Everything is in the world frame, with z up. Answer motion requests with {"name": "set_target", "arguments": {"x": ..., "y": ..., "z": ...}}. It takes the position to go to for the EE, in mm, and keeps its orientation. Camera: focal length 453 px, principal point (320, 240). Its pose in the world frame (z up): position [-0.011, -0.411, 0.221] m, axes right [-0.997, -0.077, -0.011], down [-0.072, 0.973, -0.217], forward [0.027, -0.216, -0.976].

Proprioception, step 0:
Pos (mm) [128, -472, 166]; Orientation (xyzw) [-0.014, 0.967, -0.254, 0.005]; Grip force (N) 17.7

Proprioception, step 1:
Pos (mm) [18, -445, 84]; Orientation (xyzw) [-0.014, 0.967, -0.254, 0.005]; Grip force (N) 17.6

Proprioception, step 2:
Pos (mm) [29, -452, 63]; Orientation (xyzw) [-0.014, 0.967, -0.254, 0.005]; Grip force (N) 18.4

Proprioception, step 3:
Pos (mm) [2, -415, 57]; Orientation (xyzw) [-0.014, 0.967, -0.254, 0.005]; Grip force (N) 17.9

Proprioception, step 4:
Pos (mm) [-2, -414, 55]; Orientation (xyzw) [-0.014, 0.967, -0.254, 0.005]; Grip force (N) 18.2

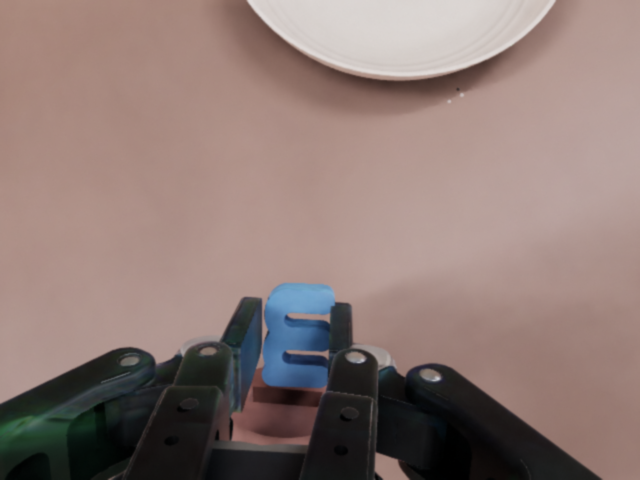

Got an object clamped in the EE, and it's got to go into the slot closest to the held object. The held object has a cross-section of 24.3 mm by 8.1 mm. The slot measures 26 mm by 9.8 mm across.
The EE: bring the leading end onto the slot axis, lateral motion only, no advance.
{"name": "set_target", "arguments": {"x": 1, "y": -413, "z": 57}}
